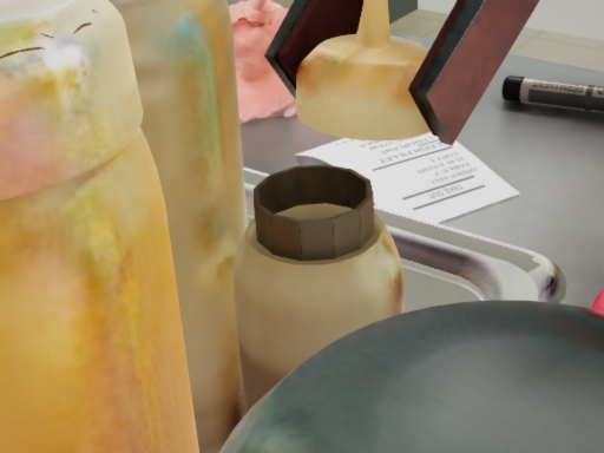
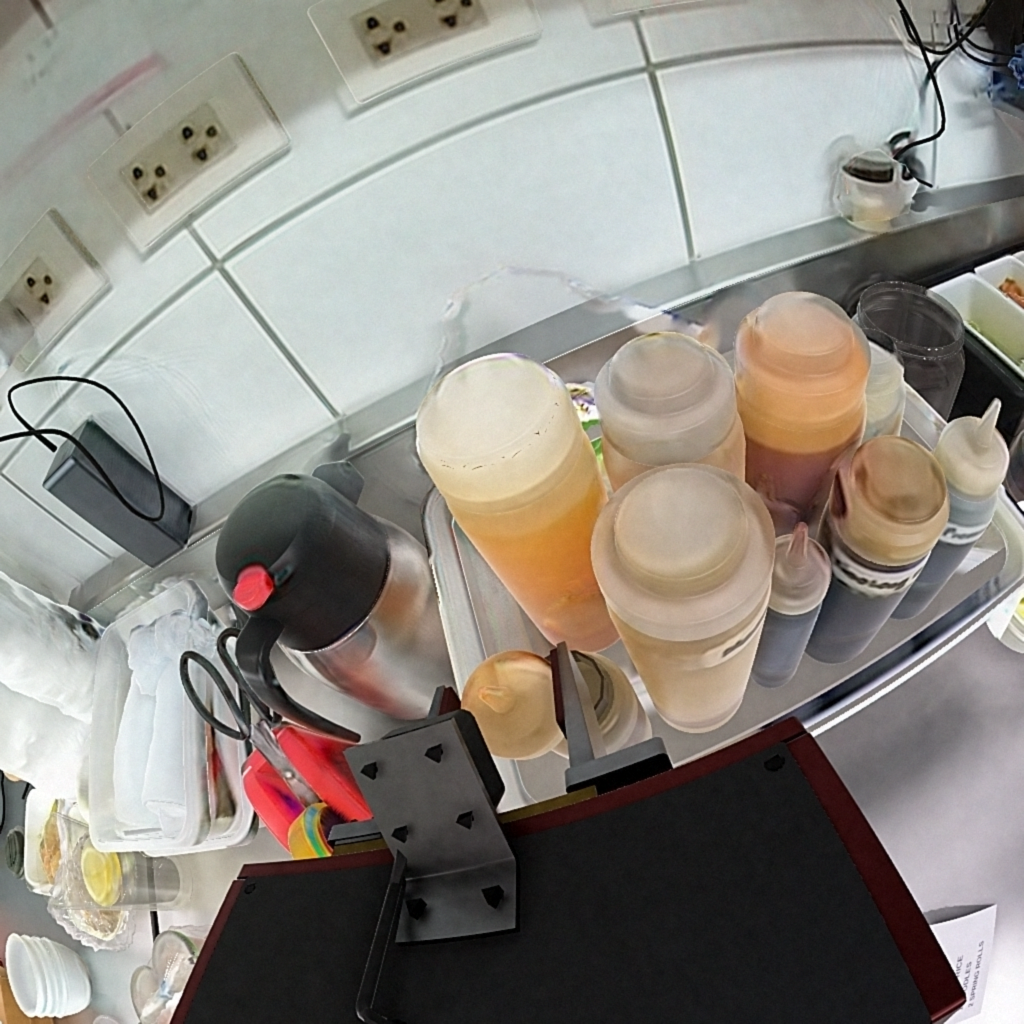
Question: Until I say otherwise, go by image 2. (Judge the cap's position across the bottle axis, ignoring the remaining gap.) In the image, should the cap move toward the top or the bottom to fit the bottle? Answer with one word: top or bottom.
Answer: top

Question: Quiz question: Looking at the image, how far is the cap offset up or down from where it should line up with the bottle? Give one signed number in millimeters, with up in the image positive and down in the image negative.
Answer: -13.4 mm

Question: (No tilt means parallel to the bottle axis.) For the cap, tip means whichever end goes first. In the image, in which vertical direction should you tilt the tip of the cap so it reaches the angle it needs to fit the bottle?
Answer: Down

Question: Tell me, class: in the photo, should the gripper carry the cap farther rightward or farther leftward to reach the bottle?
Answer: It should carry it farther rightward.
